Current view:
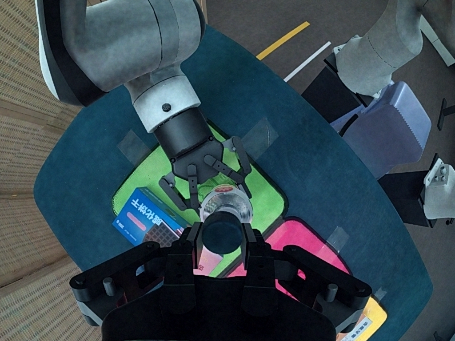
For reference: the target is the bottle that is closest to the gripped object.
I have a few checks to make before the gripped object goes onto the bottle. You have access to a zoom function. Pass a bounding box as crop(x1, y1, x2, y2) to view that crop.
crop(180, 180, 280, 280)
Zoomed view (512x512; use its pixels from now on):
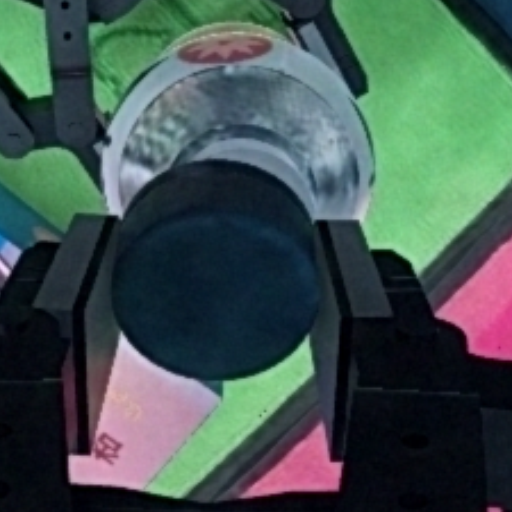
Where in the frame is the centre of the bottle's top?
(242, 219)
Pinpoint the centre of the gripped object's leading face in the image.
(216, 245)
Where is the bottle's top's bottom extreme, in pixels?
(242, 289)
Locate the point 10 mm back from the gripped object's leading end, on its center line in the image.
(215, 277)
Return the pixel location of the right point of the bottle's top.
(315, 219)
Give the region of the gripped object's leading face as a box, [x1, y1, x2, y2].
[118, 157, 315, 325]
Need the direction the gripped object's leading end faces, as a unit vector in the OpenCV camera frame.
[-0.01, -0.24, 0.97]
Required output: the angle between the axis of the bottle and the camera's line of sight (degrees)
11.3
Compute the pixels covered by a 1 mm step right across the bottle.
5.4
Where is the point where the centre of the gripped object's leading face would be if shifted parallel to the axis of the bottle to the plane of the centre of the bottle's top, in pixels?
(217, 216)
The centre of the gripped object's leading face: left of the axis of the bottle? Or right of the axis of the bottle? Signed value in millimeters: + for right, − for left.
-4.5
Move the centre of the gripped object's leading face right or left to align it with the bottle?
right
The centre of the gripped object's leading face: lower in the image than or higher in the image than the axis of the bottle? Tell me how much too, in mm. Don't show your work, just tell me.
0.6 mm higher
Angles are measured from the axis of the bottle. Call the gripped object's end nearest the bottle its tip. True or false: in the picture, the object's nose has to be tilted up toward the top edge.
False
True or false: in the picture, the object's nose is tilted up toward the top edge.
True
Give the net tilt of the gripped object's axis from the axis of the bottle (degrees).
17.5
